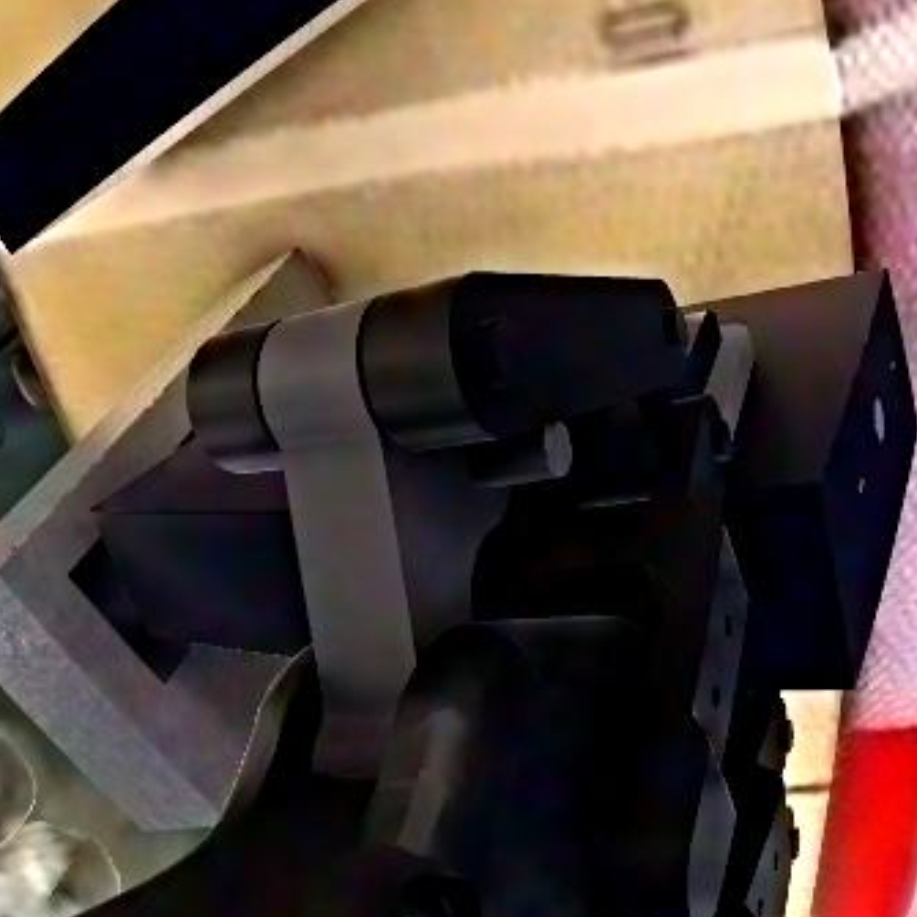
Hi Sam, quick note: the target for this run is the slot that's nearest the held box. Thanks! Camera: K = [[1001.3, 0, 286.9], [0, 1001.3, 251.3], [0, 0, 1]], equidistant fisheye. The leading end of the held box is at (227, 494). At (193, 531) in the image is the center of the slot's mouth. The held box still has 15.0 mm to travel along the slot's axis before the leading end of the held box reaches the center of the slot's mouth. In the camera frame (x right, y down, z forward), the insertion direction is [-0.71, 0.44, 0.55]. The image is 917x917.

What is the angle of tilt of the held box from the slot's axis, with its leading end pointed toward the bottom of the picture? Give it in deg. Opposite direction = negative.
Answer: -15
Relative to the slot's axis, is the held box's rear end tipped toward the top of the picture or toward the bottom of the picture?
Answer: Down
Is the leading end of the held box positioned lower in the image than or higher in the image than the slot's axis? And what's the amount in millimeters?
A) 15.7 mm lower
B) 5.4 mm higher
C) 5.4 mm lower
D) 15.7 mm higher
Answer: B
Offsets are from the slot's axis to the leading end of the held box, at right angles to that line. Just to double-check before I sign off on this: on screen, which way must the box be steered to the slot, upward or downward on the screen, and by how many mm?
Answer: Downward, 5.4 mm
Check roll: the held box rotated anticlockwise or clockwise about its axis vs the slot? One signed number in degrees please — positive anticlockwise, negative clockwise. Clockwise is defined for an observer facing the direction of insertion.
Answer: -9
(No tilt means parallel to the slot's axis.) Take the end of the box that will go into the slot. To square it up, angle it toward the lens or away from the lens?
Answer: Toward the lens
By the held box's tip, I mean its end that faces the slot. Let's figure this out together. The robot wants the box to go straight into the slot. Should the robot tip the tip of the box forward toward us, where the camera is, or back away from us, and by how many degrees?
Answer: Forward toward us, 8 degrees.
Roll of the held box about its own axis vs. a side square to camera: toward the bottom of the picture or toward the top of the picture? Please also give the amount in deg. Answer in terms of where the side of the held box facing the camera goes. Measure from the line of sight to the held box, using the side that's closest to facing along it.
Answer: Down, 29°
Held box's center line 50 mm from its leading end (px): (384, 489)
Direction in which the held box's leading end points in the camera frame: [-0.71, 0.19, 0.68]
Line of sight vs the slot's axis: 45°
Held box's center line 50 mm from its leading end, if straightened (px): (382, 425)
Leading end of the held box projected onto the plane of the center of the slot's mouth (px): (188, 511)
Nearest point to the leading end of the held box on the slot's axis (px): (232, 515)
